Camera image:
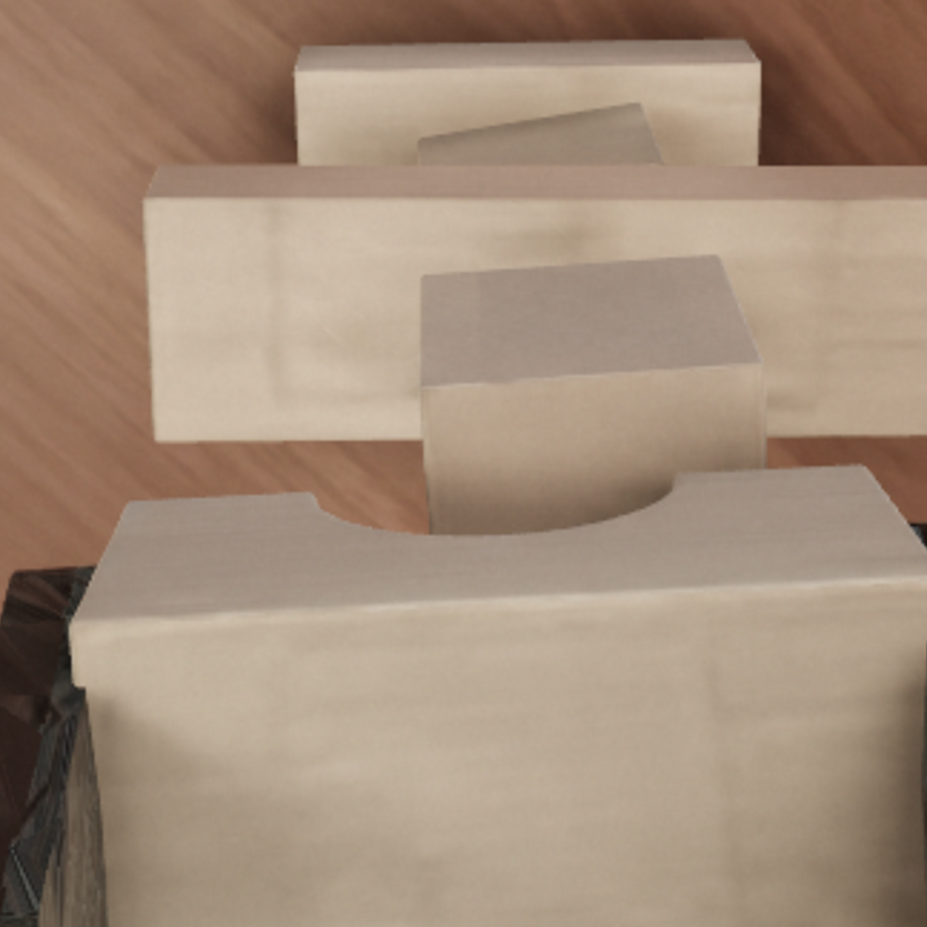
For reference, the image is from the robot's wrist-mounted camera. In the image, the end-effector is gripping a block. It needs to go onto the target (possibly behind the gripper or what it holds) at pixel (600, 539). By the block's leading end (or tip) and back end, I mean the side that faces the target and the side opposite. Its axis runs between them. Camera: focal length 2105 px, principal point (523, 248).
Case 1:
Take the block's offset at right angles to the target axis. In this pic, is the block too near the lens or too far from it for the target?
Too far
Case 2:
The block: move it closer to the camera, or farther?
Closer
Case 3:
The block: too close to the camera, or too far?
Too far
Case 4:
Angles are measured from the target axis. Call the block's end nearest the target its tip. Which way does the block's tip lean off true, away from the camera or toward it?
Away
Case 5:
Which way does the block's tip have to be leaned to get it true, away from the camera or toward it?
Toward
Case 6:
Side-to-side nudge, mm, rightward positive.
9 mm
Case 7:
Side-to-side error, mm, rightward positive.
-9 mm
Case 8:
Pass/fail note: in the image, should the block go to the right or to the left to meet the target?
To the right
